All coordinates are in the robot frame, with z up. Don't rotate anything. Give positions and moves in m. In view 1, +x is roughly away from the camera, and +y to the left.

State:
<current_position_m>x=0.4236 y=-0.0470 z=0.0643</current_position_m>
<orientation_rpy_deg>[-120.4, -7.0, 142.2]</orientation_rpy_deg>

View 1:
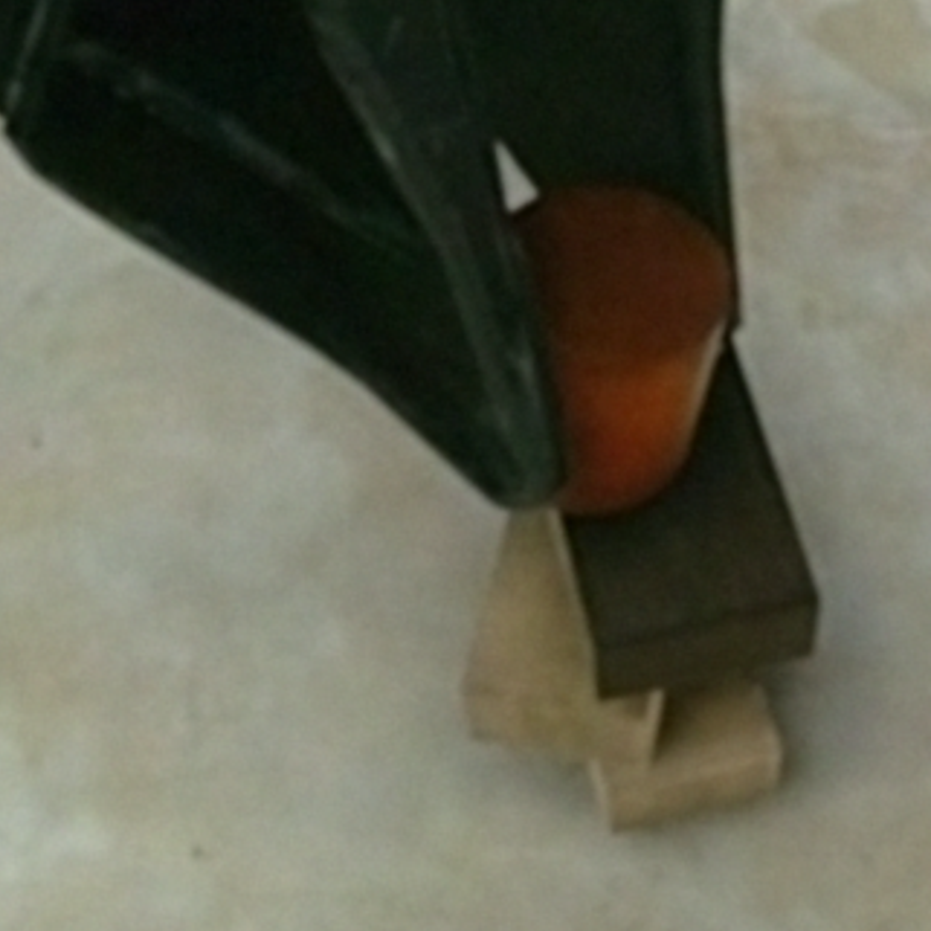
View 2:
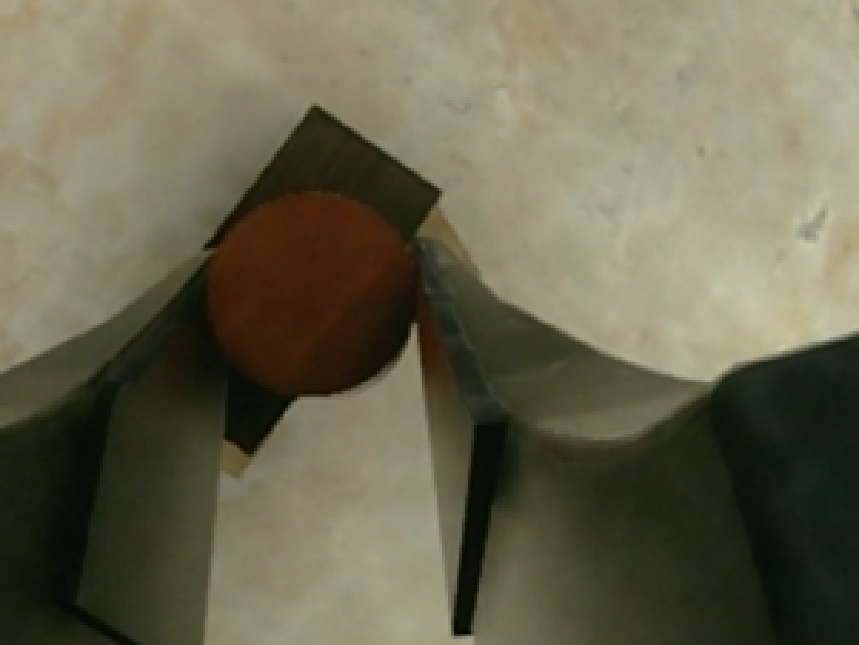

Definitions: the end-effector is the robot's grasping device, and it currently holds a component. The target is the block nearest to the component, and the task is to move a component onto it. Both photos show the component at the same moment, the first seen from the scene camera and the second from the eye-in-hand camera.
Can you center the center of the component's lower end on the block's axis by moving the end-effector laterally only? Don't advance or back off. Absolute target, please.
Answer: x=0.4245 y=-0.0572 z=0.0643
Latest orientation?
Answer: [-120.4, -7.0, 142.2]
